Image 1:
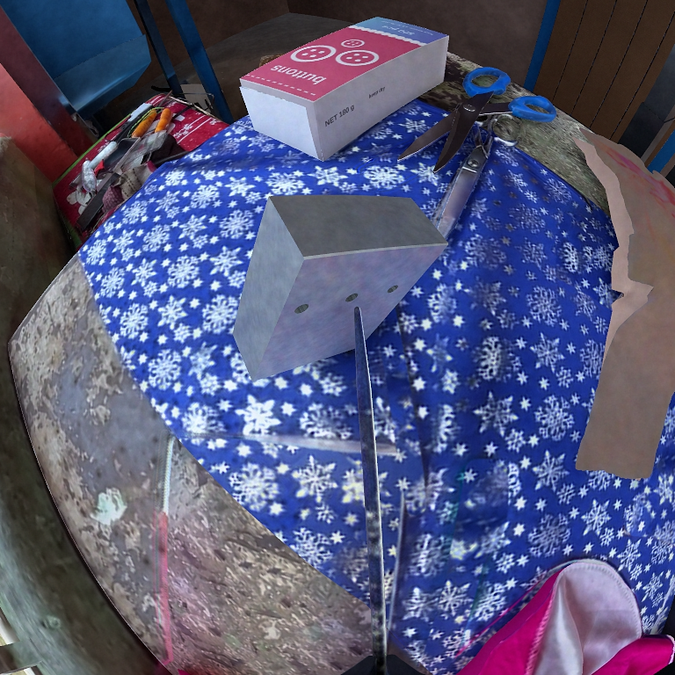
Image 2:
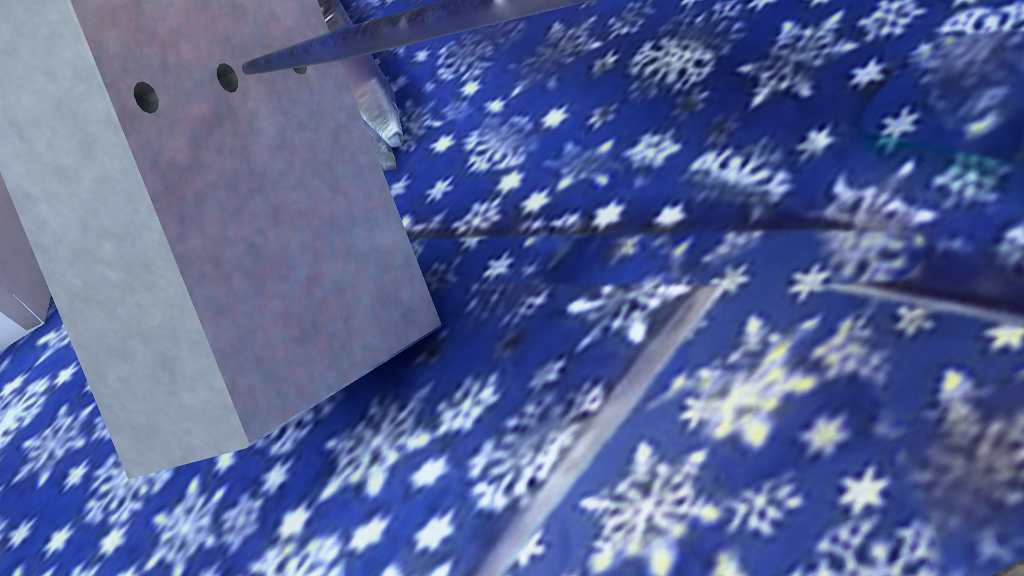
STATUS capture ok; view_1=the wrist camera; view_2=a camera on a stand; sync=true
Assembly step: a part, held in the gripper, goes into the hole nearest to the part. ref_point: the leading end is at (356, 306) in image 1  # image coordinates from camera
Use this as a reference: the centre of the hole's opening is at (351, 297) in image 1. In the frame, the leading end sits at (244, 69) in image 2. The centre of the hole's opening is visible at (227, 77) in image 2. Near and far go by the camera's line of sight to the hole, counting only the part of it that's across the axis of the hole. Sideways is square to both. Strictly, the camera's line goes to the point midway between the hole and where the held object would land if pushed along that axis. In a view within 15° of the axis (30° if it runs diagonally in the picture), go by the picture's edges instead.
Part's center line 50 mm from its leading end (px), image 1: (368, 448)
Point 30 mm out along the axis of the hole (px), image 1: (393, 368)
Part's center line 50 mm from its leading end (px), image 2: (419, 23)
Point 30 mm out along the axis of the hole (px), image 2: (367, 16)
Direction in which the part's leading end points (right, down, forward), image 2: [-0.63, 0.01, 0.77]
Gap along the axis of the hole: 4.0 mm
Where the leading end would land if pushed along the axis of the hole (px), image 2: (226, 76)
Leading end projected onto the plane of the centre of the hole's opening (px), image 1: (351, 297)
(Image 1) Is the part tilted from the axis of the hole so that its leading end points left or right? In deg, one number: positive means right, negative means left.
+22
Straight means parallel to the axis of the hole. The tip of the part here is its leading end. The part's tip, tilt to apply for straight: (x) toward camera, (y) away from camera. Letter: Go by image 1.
x
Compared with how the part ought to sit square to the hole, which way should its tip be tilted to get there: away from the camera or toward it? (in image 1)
Toward it
